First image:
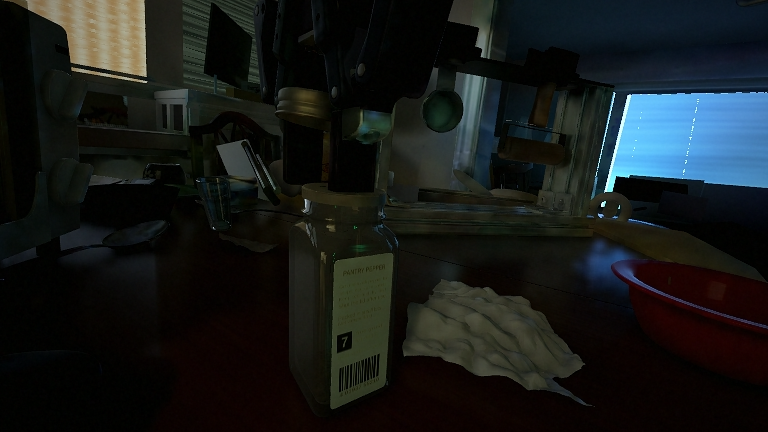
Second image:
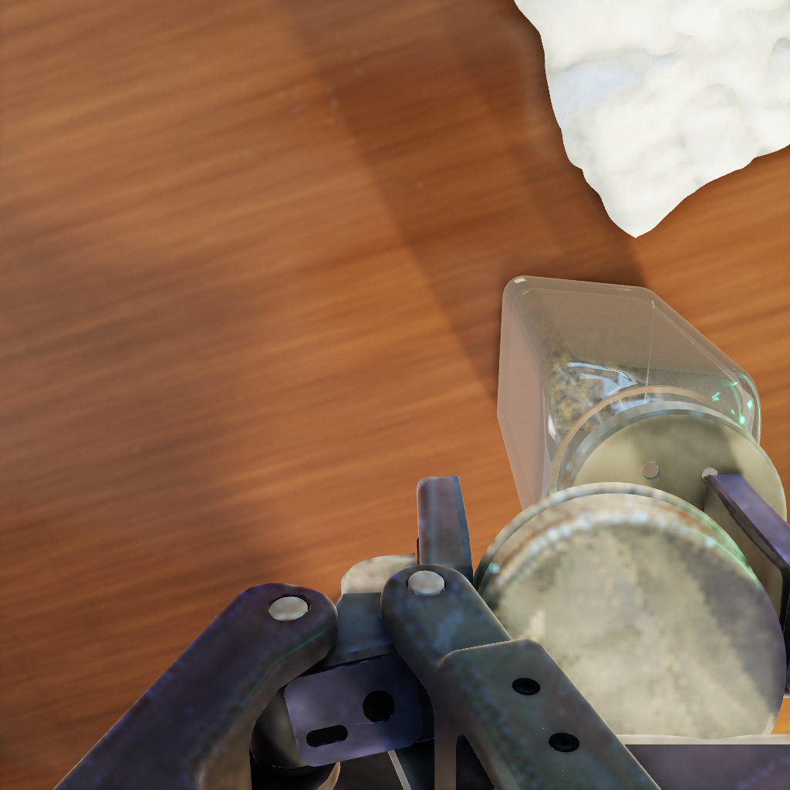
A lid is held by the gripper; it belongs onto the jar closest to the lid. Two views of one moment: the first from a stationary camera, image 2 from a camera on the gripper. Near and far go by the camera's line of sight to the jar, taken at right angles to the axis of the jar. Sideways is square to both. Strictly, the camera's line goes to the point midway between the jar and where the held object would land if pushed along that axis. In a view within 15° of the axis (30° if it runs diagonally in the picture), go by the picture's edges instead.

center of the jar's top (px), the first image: (344, 188)
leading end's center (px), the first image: (322, 126)
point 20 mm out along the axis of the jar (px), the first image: (347, 146)
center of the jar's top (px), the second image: (674, 524)
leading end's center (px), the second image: (615, 631)
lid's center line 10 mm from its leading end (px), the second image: (632, 662)
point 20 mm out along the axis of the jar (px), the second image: (712, 577)
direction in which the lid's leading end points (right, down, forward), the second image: [0.00, -0.18, 0.98]
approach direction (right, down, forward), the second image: [-0.01, -0.29, 0.96]
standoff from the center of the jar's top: 28.4 mm
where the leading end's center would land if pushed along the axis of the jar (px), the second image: (577, 547)
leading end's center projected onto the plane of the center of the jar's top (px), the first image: (318, 183)

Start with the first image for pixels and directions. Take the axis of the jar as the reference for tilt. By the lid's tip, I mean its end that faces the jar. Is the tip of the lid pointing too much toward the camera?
Yes

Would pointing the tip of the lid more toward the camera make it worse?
Yes

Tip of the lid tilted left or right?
Left

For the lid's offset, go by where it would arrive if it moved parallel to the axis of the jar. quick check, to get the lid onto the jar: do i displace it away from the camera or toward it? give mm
toward the camera, 12.4 mm

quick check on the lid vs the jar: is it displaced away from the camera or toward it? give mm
away from the camera, 12.4 mm
